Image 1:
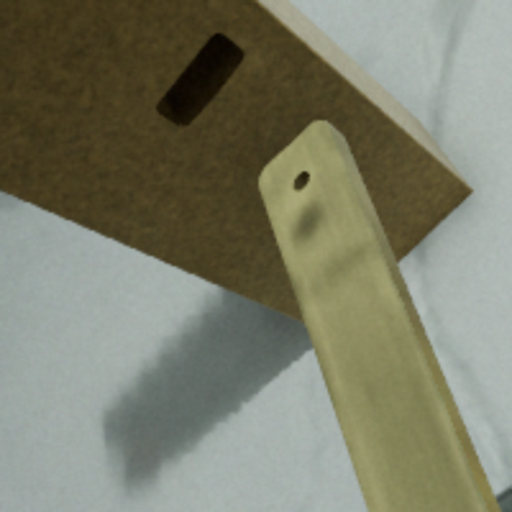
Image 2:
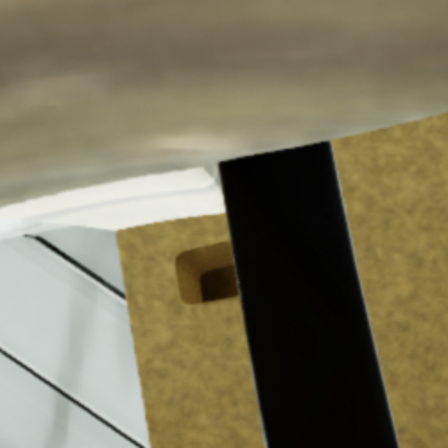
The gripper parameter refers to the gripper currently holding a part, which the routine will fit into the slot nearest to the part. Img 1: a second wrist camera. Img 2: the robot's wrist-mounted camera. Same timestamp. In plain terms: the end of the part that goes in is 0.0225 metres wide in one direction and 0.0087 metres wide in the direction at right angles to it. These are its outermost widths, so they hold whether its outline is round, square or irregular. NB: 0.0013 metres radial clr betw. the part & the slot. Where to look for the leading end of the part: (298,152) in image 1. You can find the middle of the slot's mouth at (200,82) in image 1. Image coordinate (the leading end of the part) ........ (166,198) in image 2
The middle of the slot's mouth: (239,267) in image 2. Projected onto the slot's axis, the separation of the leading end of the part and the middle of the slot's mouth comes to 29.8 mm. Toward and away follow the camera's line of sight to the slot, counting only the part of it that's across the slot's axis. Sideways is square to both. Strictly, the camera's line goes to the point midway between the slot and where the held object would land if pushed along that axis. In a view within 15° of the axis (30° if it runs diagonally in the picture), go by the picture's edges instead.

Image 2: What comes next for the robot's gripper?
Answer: Swing the part's tail end 7° to the left and 7° toward the top of the picture, pivoting on its leading end. Move the part 10 mm to the right and 9 mm toward the bottom of the picture. Then push it straight in.
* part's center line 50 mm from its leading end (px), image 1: (356,304)
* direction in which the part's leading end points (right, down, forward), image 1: [-0.26, -0.81, 0.53]
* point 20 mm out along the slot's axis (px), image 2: (226,255)
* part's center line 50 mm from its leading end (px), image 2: (154,187)
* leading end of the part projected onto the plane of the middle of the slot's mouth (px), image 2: (189,221)
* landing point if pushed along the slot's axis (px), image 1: (251,79)
